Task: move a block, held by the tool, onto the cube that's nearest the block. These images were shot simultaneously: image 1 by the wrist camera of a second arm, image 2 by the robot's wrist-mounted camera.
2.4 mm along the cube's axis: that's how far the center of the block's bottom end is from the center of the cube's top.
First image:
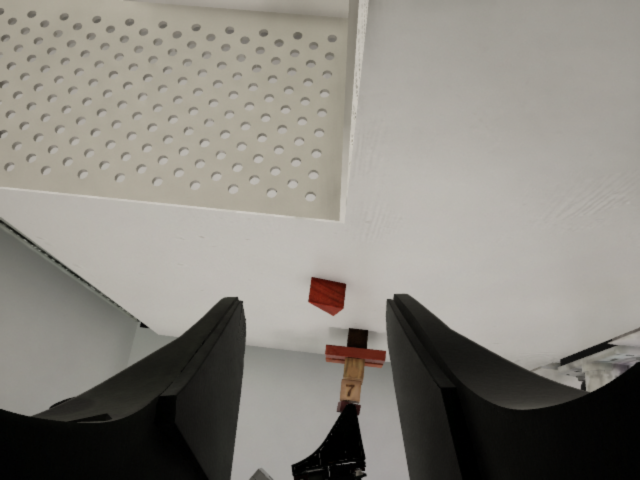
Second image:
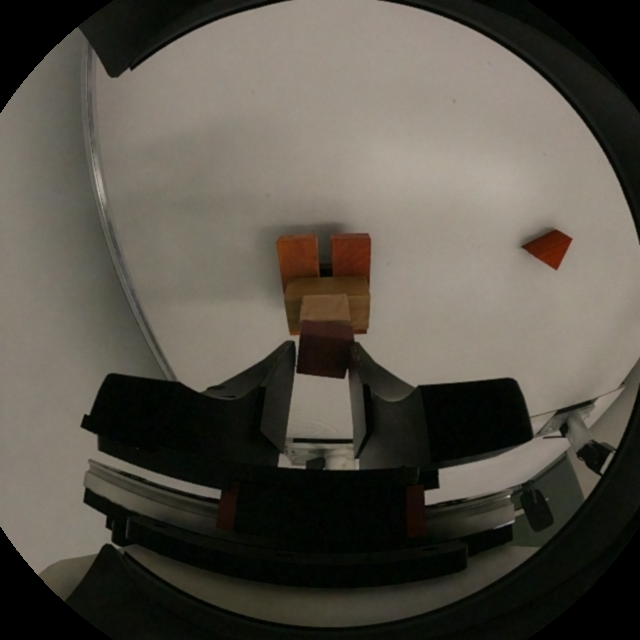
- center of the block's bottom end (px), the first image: [349, 403]
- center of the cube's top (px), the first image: [349, 401]
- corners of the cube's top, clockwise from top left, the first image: [339, 399], [359, 401], [359, 403], [339, 401]
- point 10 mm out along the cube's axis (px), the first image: [348, 408]
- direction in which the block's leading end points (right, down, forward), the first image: [0.20, -0.91, 0.36]
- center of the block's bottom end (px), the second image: [324, 342]
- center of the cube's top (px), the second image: [325, 340]
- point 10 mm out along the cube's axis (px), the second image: [325, 351]
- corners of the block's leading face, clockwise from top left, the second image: [302, 318], [353, 325], [344, 364], [298, 358]
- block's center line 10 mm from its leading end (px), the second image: [324, 353]
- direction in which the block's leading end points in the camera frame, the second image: [0.04, -0.52, 0.85]
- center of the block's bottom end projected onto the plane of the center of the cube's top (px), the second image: [324, 340]
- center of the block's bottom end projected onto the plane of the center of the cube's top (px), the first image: [349, 401]
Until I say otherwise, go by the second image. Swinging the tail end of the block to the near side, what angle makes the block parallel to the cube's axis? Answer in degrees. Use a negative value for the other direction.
-5.0
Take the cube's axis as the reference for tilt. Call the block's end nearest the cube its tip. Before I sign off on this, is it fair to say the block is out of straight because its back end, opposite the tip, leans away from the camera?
No
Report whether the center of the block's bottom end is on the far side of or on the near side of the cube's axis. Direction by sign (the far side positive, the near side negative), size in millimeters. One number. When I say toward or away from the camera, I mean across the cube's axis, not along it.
0.0
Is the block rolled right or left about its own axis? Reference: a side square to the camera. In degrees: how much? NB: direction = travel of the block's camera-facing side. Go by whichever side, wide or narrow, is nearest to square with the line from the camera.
6.0° right
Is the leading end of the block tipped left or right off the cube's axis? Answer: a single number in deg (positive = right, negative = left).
0.5
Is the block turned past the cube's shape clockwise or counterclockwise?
clockwise
